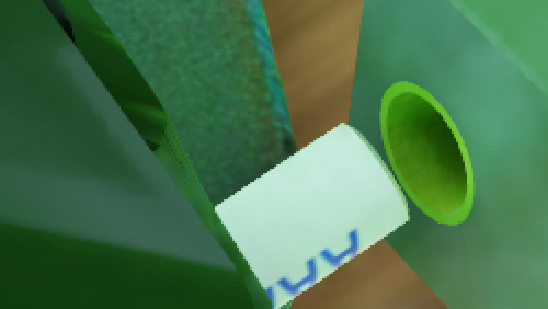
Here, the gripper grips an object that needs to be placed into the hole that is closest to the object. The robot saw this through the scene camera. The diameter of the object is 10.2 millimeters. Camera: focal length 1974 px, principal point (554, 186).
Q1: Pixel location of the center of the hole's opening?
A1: (426, 154)

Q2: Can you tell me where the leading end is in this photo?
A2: (379, 169)

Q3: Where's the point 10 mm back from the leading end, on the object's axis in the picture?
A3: (284, 233)

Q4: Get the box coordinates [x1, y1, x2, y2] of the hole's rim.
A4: [386, 92, 467, 214]

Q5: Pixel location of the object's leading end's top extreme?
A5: (346, 120)

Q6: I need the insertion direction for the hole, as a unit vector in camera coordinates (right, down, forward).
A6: [0.76, -0.37, 0.54]

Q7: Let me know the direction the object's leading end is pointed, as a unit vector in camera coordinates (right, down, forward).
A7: [0.80, -0.55, 0.22]

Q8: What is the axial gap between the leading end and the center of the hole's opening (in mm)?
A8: 3.6 mm

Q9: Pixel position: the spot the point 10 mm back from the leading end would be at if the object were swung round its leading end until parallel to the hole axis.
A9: (284, 212)

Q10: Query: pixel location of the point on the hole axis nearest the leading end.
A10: (393, 168)

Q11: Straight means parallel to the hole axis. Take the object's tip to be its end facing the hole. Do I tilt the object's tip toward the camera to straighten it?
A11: No.

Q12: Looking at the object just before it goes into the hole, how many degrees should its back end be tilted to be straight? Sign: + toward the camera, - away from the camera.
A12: +19.3°

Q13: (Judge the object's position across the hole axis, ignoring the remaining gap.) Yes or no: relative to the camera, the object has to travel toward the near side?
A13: Yes

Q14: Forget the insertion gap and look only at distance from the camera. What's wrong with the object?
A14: Too far from the camera.

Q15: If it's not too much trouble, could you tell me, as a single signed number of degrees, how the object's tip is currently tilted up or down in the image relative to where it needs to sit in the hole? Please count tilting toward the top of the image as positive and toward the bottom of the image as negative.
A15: +9.2°

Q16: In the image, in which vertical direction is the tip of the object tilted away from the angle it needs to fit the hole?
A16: Up

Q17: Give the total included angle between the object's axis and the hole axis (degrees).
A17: 21.3°
